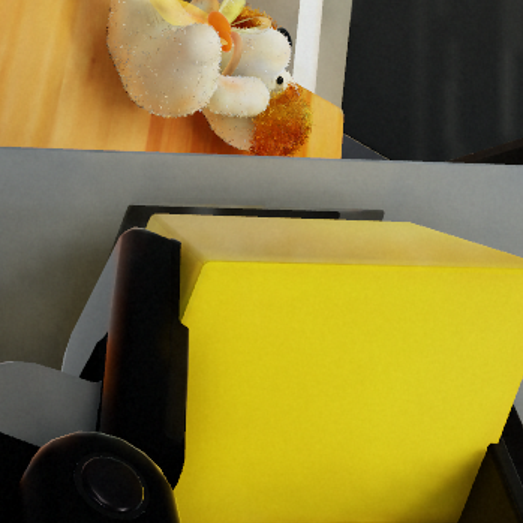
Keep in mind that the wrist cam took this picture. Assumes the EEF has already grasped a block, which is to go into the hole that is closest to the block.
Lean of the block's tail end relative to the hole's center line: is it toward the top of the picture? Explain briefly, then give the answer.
Leading end at [248, 310]
30 mm back along its center line: [310, 368]
If it were straight, that would be at [298, 334]
The difference has a component of 34.1 px toward the bottom of the picture
At about 9.08 px/mm, that's 34.1 / 9.08 = 3.8 mm
Its tail end leans asin(3.8 / 30) = 7° that way, so its leading end points toward the top of the picture
=> no
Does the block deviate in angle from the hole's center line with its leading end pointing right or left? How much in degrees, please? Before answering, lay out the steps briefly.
Leading end at [248, 310]
30 mm back along its center line: [310, 368]
If it were straight, that would be at [298, 334]
The difference has a component of 11.6 px right
At about 8.69 px/mm, that's 11.6 / 8.69 = 1.3 mm
Its tail end leans asin(1.3 / 30) = 2° that way, so its leading end points left
=> left, 2°
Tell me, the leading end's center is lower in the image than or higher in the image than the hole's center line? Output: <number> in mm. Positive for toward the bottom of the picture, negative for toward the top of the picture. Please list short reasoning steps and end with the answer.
Leading end at [248, 310], hole at [226, 298]
Gap along the axis ≈ 5.8 mm
Pushed straight in, it lands at [240, 306]
Its miss has a component of 8.7 px toward the bottom of the picture
Scale that way ≈ 6.77 px/mm
Offset = 8.7 / 6.77 = 1.3 mm
=> 1.3
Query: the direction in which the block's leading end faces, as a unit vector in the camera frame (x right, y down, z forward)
[-0.15, -0.01, 0.99]
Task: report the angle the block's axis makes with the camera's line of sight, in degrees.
18°
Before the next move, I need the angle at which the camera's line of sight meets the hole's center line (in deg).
11°
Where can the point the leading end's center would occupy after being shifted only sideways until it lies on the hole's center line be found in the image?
[233, 301]
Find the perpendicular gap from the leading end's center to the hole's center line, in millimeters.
2.5 mm
